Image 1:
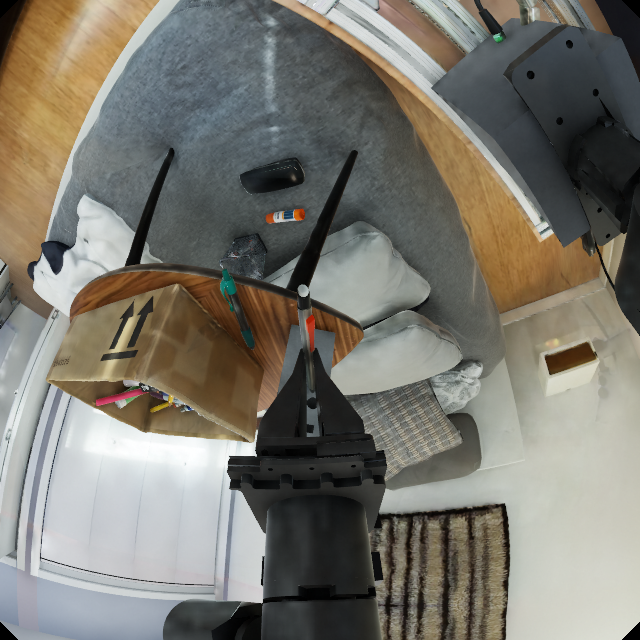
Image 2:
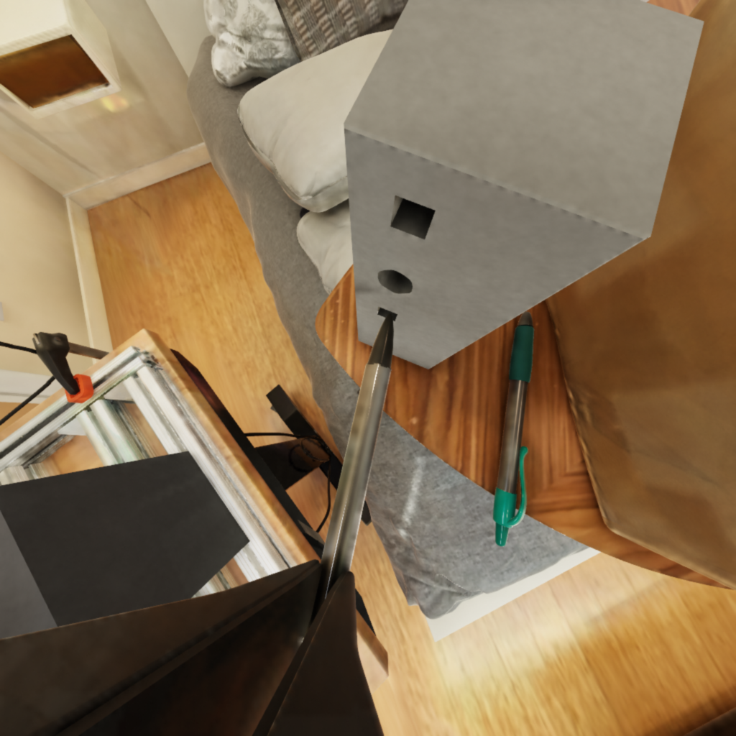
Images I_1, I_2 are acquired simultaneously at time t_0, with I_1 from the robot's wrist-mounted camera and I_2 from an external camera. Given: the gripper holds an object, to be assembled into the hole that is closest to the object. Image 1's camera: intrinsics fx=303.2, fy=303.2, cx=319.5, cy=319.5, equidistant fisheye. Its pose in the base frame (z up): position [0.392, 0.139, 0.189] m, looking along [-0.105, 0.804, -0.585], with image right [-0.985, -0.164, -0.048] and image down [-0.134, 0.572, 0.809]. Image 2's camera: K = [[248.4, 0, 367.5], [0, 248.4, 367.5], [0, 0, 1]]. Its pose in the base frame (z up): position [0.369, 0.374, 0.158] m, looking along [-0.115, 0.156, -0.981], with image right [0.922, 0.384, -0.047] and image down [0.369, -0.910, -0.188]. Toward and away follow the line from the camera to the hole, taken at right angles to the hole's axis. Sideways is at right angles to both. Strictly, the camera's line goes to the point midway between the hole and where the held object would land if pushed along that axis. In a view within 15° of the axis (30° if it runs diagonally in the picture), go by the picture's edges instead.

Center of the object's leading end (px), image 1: (312, 392)
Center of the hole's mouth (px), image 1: (312, 403)
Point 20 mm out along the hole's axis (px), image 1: (316, 395)
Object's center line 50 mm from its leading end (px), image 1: (310, 371)
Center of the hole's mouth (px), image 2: (394, 282)
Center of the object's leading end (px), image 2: (390, 314)
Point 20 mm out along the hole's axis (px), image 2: (370, 340)
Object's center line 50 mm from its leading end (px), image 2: (356, 469)
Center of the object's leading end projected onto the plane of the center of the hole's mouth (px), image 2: (397, 297)
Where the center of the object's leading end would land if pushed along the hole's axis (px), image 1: (311, 395)
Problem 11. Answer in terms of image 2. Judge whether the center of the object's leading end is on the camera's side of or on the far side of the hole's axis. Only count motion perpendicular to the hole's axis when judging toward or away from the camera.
Far side
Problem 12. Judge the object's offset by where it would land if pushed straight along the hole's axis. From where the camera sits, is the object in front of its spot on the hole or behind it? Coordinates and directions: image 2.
behind
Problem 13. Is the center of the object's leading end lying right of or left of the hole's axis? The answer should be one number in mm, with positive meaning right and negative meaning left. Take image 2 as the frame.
2.6
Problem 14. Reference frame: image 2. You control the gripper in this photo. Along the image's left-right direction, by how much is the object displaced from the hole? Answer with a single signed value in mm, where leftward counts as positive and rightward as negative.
-2.6 mm
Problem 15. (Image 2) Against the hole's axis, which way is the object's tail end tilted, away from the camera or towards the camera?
Towards
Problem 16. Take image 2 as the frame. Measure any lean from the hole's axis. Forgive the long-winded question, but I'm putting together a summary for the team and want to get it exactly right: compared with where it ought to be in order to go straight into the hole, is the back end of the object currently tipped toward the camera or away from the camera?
Toward
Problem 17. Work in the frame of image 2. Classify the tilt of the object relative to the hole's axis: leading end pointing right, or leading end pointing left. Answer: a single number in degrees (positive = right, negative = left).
-10
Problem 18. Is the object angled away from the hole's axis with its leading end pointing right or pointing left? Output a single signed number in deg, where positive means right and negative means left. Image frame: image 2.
-10
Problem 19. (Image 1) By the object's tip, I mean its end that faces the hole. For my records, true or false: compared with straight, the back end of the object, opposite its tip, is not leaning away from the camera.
True
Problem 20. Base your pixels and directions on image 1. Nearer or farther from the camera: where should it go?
nearer
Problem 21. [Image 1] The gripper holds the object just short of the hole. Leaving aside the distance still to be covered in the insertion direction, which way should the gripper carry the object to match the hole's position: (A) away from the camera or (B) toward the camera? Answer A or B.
B
